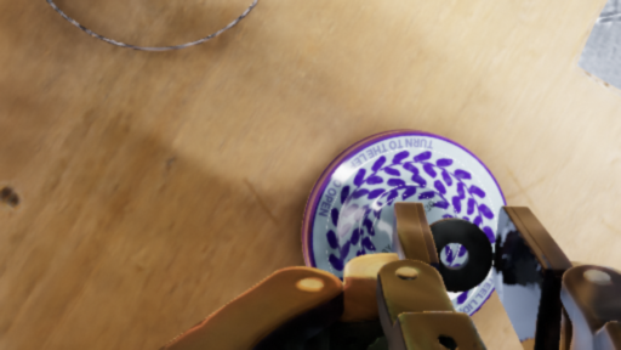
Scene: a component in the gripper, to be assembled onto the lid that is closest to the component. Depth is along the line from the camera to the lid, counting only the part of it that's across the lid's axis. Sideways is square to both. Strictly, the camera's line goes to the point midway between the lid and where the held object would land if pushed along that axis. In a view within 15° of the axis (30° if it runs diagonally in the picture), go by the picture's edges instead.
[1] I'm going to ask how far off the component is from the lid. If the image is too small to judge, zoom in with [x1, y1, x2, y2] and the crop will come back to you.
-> [230, 10, 570, 350]
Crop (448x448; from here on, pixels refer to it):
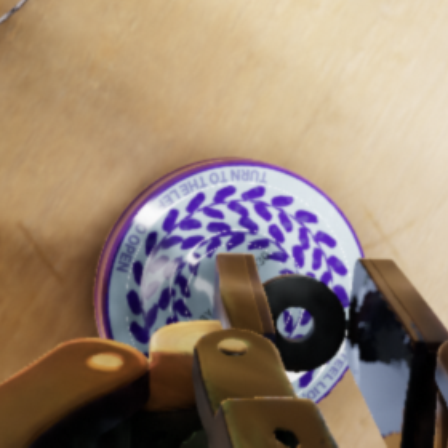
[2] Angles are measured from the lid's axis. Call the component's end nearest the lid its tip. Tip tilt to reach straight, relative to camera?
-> 7.1° toward the camera.
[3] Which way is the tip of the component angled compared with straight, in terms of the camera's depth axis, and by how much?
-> Away from the camera, 7.1°
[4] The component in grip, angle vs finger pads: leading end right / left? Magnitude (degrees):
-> Can't tell exactly from this view: probably between 4.0° left and 27.0° right. A closer look or another angle would help.
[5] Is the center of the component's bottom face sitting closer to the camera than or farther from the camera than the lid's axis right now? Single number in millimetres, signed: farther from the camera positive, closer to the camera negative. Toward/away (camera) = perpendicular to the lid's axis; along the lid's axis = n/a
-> +0.6
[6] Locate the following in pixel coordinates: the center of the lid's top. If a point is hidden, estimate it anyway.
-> (237,297)
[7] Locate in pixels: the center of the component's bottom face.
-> (293,321)
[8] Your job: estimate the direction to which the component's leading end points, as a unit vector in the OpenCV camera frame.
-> [0.05, -0.17, 0.98]
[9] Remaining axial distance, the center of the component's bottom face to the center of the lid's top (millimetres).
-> 34.5 mm
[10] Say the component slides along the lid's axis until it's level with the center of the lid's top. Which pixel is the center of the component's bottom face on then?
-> (240,296)
